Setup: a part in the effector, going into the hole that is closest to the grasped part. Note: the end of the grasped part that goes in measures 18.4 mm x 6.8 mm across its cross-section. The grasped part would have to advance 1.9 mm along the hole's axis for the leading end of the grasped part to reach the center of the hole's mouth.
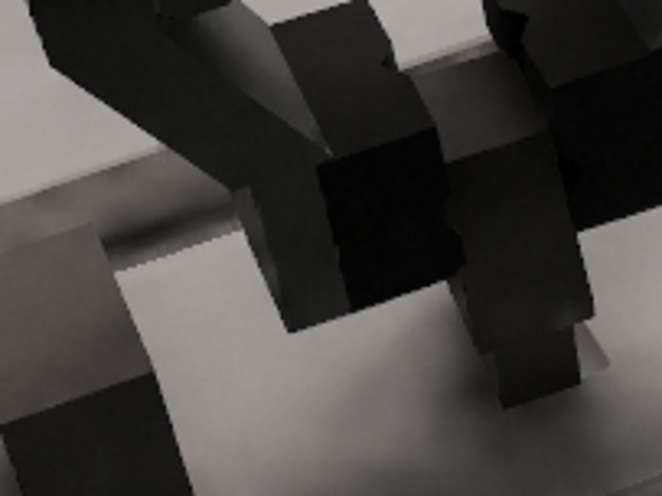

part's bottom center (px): (507, 317)
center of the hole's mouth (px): (528, 314)
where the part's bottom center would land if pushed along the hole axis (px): (510, 334)
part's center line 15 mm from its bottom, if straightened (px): (477, 176)
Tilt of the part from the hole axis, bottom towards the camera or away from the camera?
away
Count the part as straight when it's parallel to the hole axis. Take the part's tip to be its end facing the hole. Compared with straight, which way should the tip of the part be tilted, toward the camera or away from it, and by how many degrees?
Toward the camera, 10.3°
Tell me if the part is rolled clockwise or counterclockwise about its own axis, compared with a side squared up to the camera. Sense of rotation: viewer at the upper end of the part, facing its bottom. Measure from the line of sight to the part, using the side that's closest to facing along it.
counterclockwise
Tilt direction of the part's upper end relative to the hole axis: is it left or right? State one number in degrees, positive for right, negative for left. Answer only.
1.8
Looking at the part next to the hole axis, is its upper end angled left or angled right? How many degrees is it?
1.8 deg right
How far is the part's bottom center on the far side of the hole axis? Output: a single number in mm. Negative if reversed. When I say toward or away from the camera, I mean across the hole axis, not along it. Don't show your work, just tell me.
-2.2
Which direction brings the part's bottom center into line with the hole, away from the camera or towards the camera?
away
